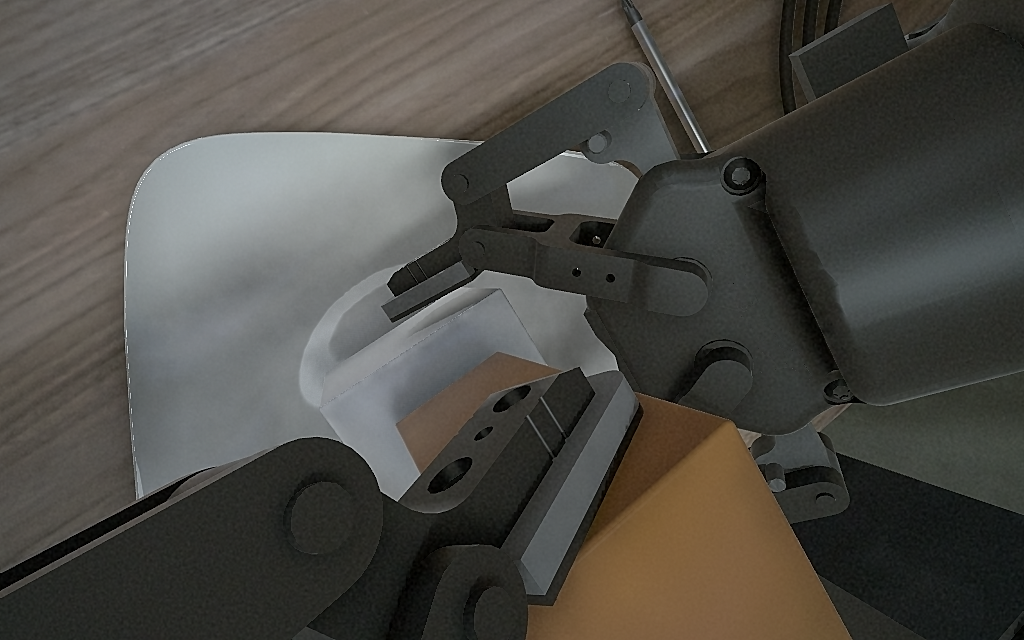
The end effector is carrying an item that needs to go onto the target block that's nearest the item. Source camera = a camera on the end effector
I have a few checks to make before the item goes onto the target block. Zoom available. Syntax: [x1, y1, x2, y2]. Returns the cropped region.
[170, 60, 750, 640]
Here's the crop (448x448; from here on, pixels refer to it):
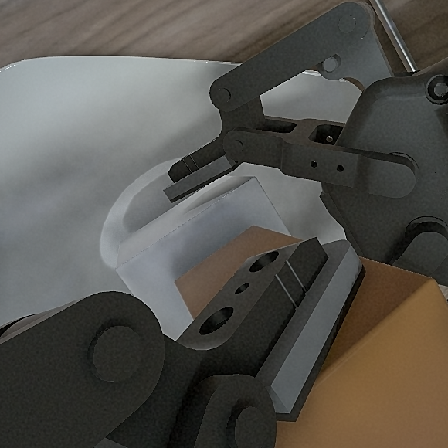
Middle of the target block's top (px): (231, 285)
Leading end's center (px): (251, 306)
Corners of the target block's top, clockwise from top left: (113, 269), (255, 174), (330, 298), (206, 396)
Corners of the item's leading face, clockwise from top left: (172, 281), (253, 224), (320, 329), (249, 388)
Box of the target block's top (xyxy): [113, 174, 330, 396]
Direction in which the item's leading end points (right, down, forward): [-0.32, -0.03, 0.95]
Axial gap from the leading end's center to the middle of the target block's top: 7.5 mm
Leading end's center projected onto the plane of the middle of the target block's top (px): (246, 301)
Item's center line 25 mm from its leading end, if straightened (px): (271, 329)
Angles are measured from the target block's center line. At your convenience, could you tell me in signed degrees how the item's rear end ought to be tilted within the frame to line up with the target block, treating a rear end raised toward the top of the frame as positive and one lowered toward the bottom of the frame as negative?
-2°
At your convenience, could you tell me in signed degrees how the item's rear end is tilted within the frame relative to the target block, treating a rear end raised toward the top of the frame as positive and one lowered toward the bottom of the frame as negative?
+2°
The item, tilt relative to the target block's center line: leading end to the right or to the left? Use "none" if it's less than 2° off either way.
none
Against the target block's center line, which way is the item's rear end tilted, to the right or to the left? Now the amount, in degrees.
1° right
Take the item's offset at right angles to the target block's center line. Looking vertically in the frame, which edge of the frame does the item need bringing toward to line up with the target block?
The top edge
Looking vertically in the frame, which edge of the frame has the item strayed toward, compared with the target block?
The bottom edge
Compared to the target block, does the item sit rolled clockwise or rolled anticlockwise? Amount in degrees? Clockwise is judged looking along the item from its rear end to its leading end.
0°
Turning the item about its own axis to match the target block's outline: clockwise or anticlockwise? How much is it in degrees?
0°
